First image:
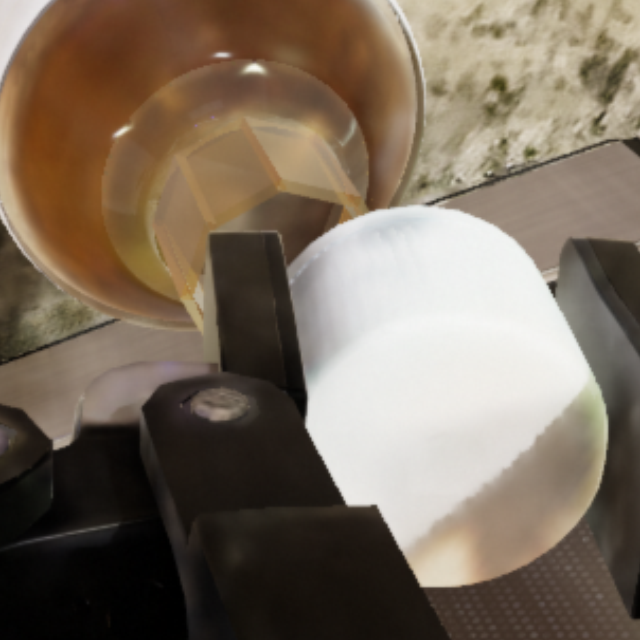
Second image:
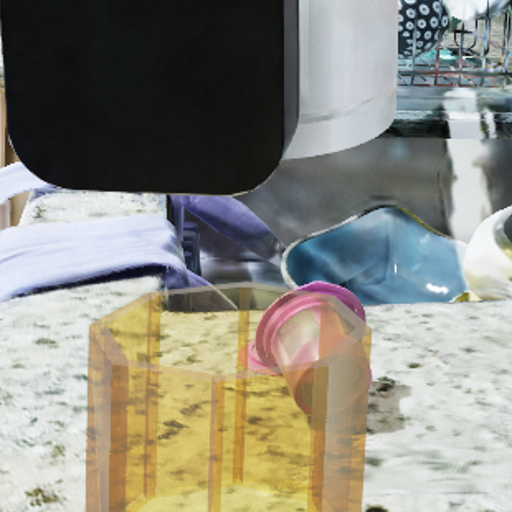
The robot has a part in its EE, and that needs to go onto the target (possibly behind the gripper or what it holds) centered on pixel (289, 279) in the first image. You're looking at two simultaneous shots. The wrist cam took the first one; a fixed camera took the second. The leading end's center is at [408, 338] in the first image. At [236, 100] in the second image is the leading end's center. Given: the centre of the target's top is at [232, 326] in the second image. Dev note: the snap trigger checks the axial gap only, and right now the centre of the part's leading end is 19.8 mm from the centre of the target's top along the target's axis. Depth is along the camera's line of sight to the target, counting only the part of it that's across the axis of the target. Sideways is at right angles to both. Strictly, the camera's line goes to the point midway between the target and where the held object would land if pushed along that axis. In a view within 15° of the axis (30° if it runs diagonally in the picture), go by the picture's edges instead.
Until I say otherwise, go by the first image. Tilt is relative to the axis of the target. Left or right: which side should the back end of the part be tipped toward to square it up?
Right
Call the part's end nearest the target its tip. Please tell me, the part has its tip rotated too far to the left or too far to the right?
Too far to the right.
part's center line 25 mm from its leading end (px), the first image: [445, 474]
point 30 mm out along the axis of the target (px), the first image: [358, 409]
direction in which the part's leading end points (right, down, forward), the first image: [0.00, -0.43, 0.90]
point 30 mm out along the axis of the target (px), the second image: [244, 5]
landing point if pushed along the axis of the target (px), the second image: [228, 296]
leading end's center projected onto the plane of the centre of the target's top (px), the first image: [358, 259]
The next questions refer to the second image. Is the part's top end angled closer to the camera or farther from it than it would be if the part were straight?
It's angled closer to the camera.
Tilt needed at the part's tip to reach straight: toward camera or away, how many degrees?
Toward, 9.2°
